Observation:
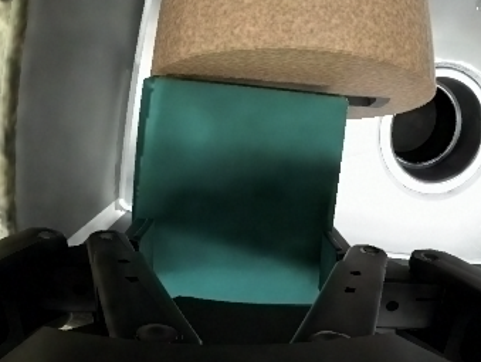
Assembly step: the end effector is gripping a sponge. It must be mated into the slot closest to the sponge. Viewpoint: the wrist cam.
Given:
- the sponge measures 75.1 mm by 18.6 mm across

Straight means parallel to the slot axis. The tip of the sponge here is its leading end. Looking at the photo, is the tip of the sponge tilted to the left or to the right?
To the right.

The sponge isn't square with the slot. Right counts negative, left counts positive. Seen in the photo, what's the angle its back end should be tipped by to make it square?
-3°

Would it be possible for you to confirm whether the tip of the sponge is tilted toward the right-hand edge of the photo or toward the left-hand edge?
It is tilted toward the right-hand edge.

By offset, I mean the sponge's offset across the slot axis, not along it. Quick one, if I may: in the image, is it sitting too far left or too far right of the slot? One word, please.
left

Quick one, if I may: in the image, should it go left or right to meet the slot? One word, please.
right

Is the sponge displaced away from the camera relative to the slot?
No

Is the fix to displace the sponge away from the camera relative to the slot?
Yes

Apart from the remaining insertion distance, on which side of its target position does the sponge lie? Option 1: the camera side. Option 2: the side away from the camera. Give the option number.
1

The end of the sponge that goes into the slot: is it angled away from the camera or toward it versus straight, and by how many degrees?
Toward the camera, 9°

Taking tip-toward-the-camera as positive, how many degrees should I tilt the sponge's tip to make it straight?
-9 degrees

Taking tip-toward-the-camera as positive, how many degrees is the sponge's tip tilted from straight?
9 degrees
